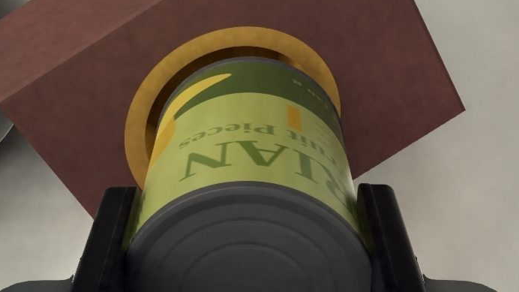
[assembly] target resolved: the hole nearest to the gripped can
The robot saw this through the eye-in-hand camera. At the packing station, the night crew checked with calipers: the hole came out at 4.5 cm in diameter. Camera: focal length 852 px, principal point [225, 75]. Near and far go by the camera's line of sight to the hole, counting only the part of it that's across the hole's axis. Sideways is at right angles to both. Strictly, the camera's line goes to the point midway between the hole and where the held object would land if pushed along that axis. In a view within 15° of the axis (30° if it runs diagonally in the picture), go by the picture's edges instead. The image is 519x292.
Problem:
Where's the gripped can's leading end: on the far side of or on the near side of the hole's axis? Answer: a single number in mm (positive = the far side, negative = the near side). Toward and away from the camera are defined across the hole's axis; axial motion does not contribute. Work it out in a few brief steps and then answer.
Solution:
Leading end at [249, 144], hole at [235, 130]
Gap along the axis ≈ 11.3 mm
Pushed straight in, it lands at [237, 121]
Its miss has a component of 6.8 px to the near side
Scale that way ≈ 3.45 px/mm
Offset = 6.8 / 3.45 = 2.0 mm
So: -2.0

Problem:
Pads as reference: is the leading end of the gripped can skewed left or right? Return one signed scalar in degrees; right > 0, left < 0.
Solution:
0

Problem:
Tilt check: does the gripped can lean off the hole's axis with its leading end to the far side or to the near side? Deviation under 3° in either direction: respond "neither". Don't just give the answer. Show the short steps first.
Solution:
Leading end at [249, 144]
50 mm back along its center line: [247, 266]
If it were straight, that would be at [322, 279]
The difference has a component of 39.5 px to the near side
At about 4.21 px/mm, that's 39.5 / 4.21 = 9.4 mm
Its back end leans asin(9.4 / 50) = 11° that way, so its leading end points to the far side
So: far side

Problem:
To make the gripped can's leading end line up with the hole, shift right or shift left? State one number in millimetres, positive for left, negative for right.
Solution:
1.4
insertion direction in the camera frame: [-0.24, -0.42, 0.87]
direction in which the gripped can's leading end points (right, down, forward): [0.03, -0.36, 0.93]
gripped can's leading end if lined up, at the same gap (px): [247, 153]
